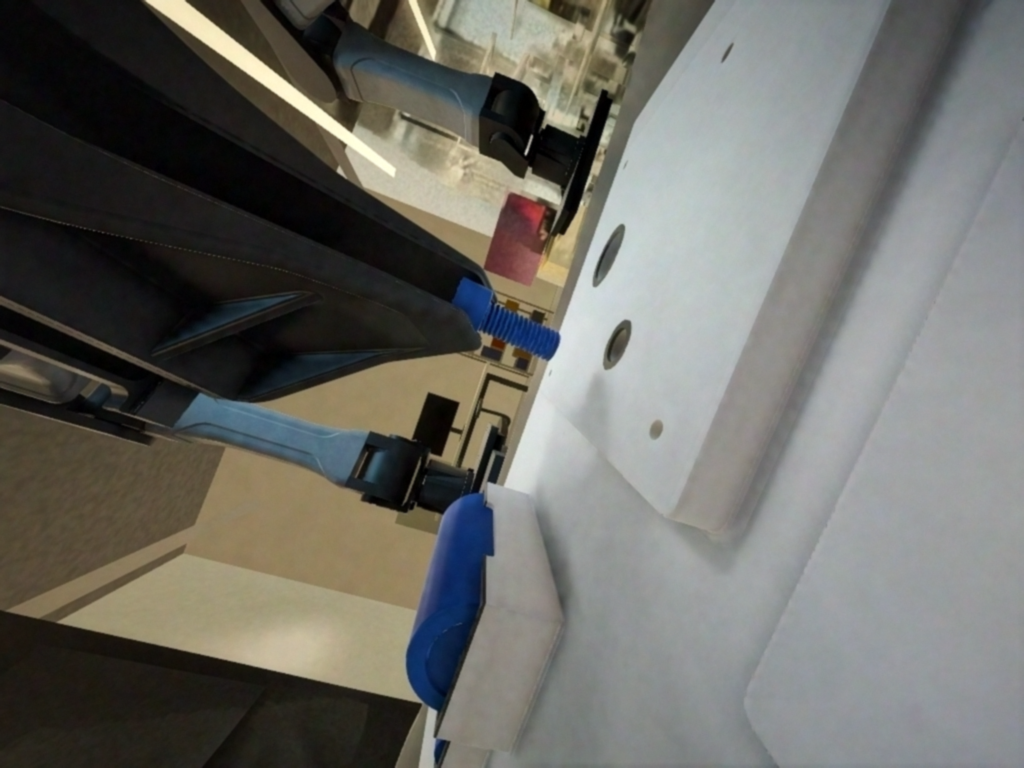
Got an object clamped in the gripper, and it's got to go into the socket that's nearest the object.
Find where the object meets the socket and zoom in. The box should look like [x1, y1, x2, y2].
[450, 230, 680, 460]
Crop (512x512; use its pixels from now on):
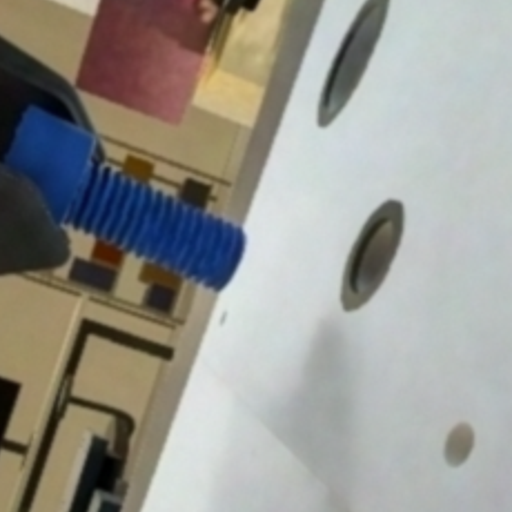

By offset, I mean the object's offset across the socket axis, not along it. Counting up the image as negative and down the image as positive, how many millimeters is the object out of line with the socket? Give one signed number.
+6 mm

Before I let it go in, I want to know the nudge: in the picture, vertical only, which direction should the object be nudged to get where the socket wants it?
Up

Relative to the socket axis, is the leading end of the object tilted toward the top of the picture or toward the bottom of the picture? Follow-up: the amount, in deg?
Down, 5°

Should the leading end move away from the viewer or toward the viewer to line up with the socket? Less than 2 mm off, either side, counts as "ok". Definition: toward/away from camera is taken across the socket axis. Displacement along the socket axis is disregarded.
Toward

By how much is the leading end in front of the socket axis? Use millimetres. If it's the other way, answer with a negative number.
-7

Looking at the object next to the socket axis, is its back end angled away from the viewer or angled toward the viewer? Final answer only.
Toward

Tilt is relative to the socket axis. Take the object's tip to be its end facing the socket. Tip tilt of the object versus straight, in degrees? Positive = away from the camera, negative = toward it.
+6°

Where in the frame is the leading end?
(230,261)

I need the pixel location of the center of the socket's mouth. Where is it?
(370,255)

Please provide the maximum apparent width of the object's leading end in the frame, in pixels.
70 px

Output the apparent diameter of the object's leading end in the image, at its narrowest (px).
20 px

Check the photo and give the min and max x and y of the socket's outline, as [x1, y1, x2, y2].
[349, 217, 392, 293]

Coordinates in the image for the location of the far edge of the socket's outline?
(356,252)

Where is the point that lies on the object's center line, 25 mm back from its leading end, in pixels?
(34,172)

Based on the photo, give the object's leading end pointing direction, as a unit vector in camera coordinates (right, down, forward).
[0.90, 0.37, 0.22]

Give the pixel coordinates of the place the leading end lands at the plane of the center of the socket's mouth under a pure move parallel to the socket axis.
(330,297)

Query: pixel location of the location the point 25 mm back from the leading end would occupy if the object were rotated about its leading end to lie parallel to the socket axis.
(29,189)

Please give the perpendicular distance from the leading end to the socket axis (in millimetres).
9 mm
